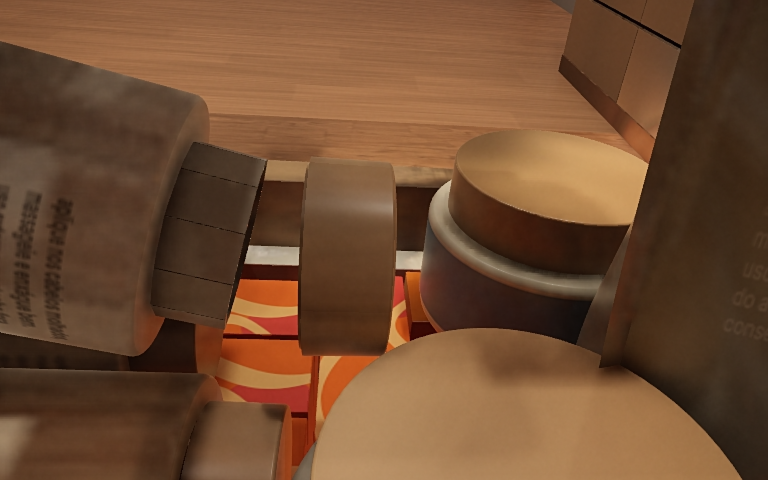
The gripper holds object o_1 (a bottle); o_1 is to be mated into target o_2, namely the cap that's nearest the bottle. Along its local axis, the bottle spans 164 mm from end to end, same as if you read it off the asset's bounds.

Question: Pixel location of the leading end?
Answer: (247, 243)

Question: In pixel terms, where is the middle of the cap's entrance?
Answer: (305, 255)

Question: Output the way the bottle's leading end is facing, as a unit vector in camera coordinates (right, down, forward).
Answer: [0.96, 0.23, 0.19]

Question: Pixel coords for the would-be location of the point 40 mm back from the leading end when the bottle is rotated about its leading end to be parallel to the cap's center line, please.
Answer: (63, 235)

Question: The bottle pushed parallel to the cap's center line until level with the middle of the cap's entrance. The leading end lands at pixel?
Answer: (305, 245)

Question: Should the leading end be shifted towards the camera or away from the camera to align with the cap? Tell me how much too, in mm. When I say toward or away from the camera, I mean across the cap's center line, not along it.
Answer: Can't tell exactly from this view: somewhere between 13 mm towards and 5 mm away. A closer look or another angle would help.

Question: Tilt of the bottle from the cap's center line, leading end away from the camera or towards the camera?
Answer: Away

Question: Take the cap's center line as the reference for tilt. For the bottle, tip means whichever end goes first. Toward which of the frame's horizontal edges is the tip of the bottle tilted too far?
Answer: Toward the bottom edge

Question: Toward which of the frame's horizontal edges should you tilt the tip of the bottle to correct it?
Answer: Toward the top edge
